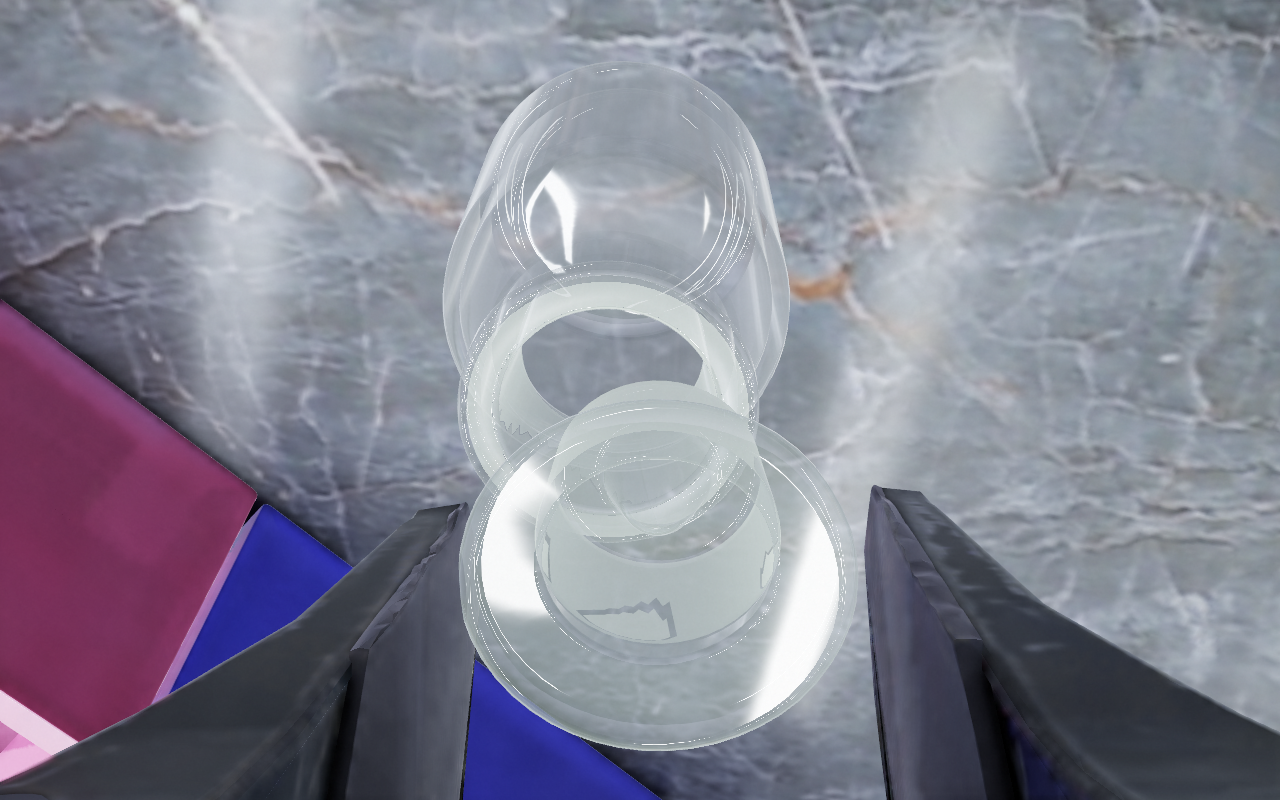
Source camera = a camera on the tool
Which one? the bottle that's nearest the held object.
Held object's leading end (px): (657,474)
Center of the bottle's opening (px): (608,413)
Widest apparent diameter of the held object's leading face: 209 px
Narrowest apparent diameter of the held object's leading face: 184 px
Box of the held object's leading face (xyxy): [553, 379, 761, 564]
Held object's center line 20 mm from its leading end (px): (657,572)
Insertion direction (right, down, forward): [0.01, -0.42, 0.91]
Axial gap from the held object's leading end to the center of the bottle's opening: 8 mm
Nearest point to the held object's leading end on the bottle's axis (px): (605,447)
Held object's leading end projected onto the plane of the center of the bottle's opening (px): (657,440)
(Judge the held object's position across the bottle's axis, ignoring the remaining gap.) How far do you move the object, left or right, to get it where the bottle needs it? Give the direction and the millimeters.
6 mm left
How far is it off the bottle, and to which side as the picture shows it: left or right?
6 mm to the right
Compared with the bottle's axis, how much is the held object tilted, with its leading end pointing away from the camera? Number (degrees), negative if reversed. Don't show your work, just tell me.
0
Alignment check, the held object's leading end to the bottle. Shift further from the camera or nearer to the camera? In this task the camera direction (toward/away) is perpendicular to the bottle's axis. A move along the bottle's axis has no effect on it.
Nearer
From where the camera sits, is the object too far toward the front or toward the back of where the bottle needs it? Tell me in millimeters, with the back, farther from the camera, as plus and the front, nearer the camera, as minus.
+3 mm
